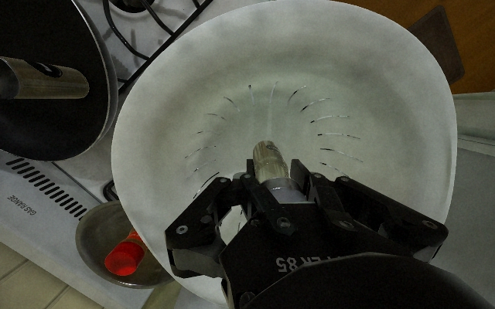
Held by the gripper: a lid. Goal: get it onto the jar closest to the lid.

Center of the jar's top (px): [271, 178]
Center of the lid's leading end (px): [277, 195]
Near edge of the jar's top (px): [268, 162]
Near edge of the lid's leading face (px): [273, 177]
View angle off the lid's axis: 47.4°
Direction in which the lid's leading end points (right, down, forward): [-0.04, -0.52, 0.86]
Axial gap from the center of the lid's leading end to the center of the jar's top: 33.5 mm
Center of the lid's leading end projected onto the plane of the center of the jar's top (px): [272, 177]
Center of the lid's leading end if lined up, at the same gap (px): [276, 195]
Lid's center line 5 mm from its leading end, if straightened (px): [278, 198]

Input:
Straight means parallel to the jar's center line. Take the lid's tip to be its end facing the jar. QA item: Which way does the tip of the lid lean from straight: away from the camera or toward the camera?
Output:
The tip leans 12.2° toward the camera.

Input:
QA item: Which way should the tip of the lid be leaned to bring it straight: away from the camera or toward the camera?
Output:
The tip should be leaned 12.2° away from the camera.

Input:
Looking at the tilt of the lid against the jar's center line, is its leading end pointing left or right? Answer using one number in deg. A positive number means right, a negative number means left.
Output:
-1.4

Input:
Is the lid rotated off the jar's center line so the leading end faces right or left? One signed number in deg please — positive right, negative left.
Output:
-1.4
